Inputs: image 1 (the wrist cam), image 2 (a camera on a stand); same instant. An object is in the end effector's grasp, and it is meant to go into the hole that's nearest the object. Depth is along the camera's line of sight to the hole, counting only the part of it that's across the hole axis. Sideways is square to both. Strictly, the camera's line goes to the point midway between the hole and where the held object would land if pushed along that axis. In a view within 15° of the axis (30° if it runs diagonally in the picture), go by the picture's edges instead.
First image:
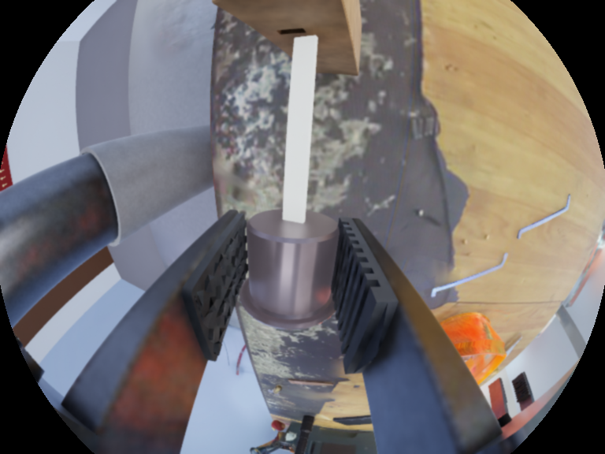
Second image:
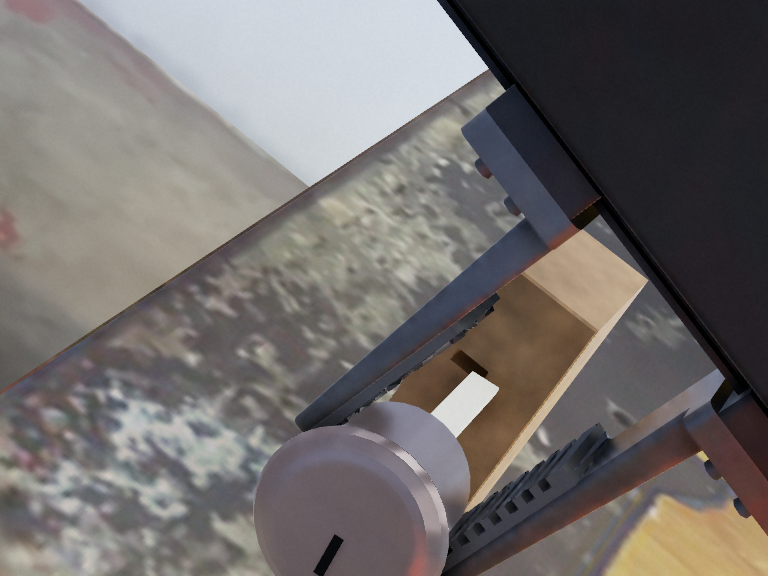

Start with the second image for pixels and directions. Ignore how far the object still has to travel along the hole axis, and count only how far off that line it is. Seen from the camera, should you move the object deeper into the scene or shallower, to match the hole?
Deeper
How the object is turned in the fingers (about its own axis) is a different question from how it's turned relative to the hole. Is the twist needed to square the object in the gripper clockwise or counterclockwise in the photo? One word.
clockwise
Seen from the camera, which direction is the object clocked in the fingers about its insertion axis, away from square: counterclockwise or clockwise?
counterclockwise
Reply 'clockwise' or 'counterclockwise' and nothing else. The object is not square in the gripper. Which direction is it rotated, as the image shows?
counterclockwise
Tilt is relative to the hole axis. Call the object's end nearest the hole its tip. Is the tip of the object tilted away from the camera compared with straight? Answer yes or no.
yes
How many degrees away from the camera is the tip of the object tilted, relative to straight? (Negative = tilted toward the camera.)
8°
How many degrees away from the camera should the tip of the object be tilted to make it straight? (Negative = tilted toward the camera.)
-8°
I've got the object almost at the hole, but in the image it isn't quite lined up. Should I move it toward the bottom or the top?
top
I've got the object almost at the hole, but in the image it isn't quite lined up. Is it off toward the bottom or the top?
bottom
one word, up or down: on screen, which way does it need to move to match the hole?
up
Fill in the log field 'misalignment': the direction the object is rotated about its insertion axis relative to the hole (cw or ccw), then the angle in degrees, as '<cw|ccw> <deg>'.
ccw 6
